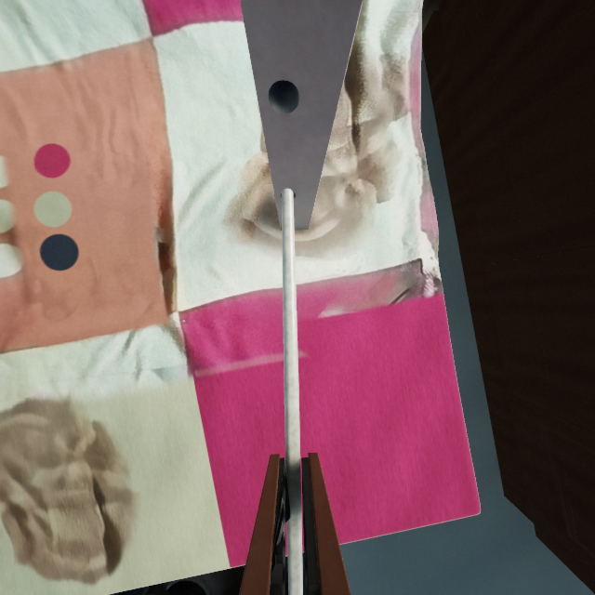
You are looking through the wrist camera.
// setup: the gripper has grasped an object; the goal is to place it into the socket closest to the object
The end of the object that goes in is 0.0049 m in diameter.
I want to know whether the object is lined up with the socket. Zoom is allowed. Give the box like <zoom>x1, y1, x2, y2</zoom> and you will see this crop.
<zoom>110, 60, 370, 320</zoom>
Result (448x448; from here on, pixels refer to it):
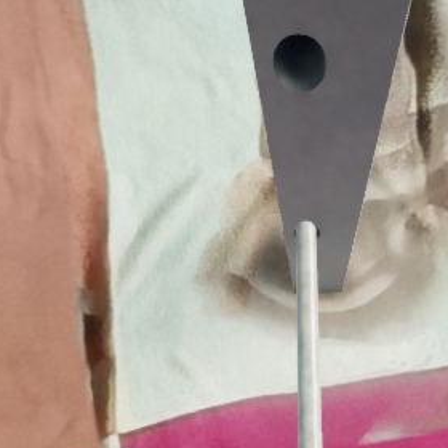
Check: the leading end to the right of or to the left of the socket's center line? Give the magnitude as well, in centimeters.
0.01 cm right
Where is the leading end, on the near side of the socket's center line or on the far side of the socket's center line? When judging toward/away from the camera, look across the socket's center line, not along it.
far side
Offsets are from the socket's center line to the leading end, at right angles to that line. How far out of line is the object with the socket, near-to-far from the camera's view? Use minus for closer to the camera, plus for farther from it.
+9.2 mm
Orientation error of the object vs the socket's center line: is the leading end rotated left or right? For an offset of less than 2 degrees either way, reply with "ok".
ok
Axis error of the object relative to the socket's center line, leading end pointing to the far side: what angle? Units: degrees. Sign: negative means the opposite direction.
-4.6
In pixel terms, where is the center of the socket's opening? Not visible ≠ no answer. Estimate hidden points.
(299, 65)
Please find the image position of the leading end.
(305, 224)
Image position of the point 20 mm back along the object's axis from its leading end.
(307, 314)
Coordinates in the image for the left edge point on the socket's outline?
(272, 65)
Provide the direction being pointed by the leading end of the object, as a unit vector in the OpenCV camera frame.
[-0.02, -1.00, -0.08]
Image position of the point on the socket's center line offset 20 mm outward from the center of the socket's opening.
(303, 166)
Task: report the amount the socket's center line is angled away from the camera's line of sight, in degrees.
43.0
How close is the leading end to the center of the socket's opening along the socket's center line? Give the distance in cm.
2.62 cm
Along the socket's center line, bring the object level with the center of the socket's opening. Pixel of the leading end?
(301, 109)
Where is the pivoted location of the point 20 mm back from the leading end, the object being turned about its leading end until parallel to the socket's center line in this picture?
(308, 312)
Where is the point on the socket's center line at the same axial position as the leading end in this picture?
(304, 198)
